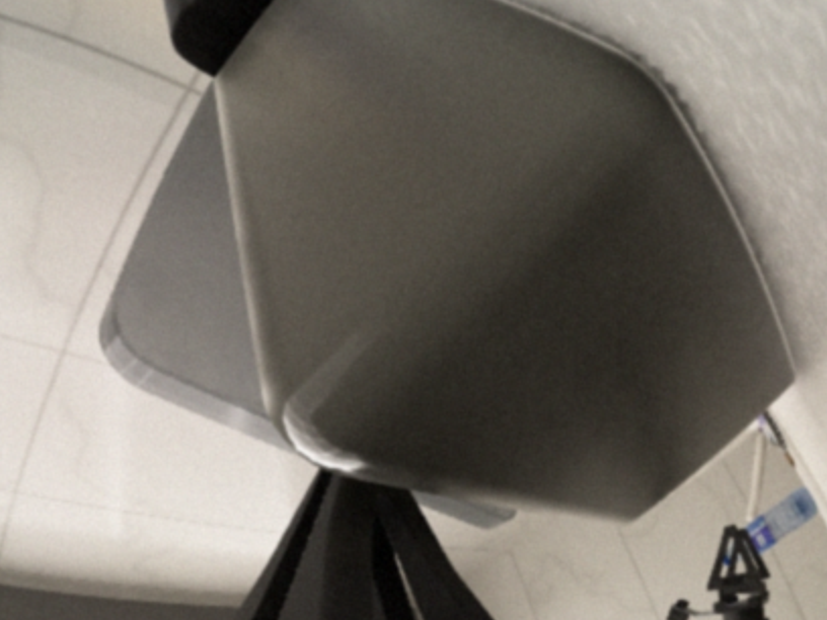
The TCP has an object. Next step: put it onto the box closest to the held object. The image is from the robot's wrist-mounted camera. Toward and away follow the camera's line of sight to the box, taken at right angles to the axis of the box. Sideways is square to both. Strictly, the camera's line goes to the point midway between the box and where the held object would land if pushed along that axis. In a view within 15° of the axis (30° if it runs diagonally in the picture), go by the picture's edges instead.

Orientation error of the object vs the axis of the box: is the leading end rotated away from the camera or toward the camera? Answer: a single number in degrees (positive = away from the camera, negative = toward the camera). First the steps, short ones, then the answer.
Leading end at [342, 241]
10 mm back along its center line: [326, 258]
If it were straight, that would be at [327, 260]
The difference has a component of 0.4 px away from the camera
At about 0.96 px/mm, that's 0.4 / 0.96 = 0.4 mm
Its tail end leans asin(0.4 / 10) = 2° that way, so its leading end points toward the camera
Answer: -2
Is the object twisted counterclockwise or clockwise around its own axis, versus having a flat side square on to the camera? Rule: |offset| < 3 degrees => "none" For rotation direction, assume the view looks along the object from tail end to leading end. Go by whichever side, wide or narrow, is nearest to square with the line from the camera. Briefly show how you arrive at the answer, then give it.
Across its leading end, its midline runs from [179, 143] to [465, 325]
Square to the camera, that would run from [206, 124] to [471, 366]
So it's rolled about 24° clockwise
Answer: clockwise
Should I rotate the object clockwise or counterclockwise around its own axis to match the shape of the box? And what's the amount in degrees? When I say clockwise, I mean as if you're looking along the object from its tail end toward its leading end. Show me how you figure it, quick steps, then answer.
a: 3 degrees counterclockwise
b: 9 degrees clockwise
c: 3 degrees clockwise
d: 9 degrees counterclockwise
Across its leading end, its midline runs from [179, 143] to [465, 325]
Matched to the box, that would run from [175, 156] to [459, 309]
So it's rolled about 9° counterclockwise
Answer: b
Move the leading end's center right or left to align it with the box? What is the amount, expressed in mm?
right, 20.5 mm
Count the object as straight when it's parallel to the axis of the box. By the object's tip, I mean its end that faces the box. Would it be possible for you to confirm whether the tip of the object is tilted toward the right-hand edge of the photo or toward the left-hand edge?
It is tilted toward the right-hand edge.
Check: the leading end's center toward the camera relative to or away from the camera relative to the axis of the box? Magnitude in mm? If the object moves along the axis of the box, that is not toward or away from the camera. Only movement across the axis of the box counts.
Unclear from this view: probably between 13.0 mm away and 23.0 mm away. A closer look or another angle would help.
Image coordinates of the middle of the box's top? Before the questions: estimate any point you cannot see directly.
[405, 254]
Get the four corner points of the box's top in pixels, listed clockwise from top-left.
[211, 72], [439, 202], [637, 531], [271, 463]
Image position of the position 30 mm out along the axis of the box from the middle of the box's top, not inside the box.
[353, 314]
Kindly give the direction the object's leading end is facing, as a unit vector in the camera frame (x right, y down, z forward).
[0.60, -0.53, -0.60]
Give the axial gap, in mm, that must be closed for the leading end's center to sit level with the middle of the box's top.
17.9 mm
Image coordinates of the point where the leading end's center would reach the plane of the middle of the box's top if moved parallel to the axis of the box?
[370, 206]
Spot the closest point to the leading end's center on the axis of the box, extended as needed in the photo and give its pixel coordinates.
[373, 290]
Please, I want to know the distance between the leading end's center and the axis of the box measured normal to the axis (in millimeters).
28.0 mm
